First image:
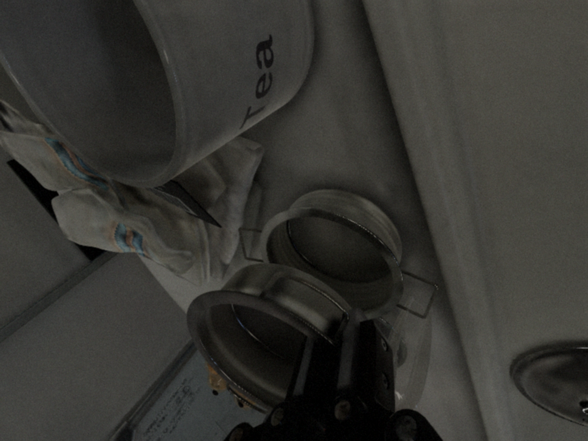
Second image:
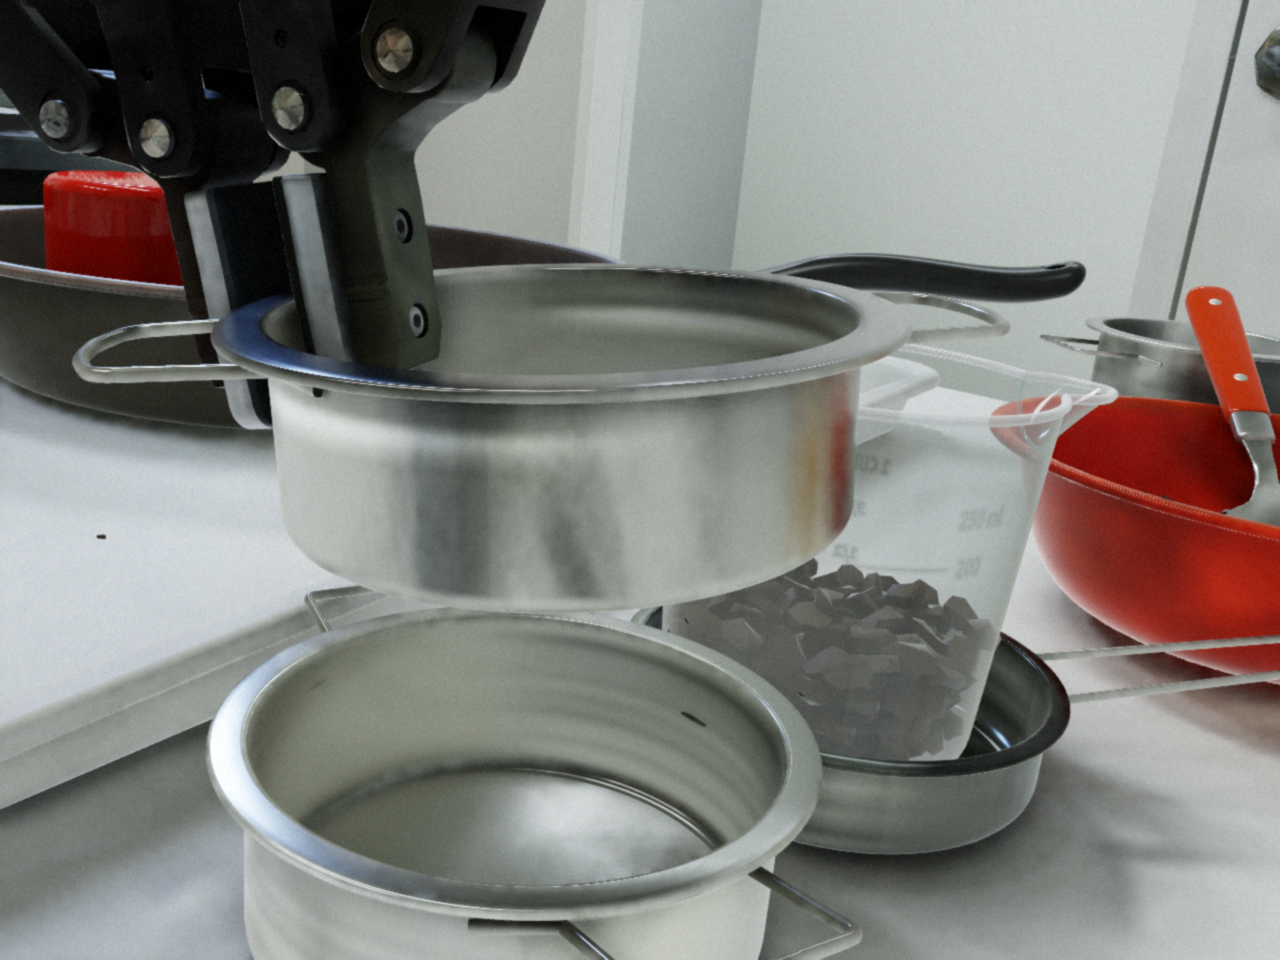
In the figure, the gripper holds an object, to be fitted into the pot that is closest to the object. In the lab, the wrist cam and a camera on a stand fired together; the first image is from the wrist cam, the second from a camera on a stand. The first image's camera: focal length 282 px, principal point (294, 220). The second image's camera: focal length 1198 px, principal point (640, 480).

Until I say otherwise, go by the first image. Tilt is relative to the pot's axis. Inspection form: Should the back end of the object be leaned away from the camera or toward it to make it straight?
The back end should be leaned 6° away from the camera.

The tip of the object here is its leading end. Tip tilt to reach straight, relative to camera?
6° toward the camera.

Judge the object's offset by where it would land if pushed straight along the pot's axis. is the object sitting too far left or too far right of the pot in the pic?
too far left

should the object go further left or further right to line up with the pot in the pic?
further right

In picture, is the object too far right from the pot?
No

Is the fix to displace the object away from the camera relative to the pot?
No

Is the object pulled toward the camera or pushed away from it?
pushed

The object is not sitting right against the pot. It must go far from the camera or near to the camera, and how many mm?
Near to the camera, by 4 mm.
